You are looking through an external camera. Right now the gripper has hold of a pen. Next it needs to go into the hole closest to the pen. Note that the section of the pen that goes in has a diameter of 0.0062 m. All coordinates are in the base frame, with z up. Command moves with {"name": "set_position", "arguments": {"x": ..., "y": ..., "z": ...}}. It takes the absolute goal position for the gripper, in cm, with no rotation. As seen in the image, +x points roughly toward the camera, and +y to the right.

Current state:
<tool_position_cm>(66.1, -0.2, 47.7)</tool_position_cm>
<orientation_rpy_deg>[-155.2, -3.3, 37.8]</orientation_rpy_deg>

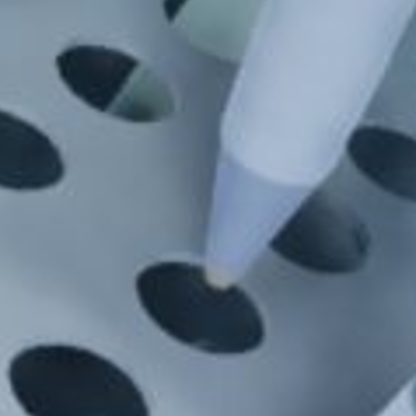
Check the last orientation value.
[-155.2, -3.3, 37.8]
